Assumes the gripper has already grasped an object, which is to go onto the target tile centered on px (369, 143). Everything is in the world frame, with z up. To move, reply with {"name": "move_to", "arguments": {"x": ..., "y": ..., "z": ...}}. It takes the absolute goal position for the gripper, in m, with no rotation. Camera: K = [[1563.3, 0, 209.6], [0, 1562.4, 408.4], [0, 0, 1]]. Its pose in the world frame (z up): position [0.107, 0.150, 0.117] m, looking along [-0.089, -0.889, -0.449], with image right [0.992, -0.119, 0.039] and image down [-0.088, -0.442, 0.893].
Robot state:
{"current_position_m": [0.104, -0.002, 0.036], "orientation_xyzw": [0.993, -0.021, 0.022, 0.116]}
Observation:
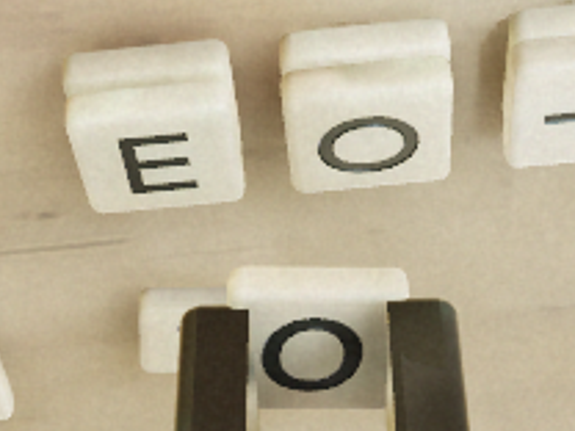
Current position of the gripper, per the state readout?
[0.104, -0.002, 0.036]
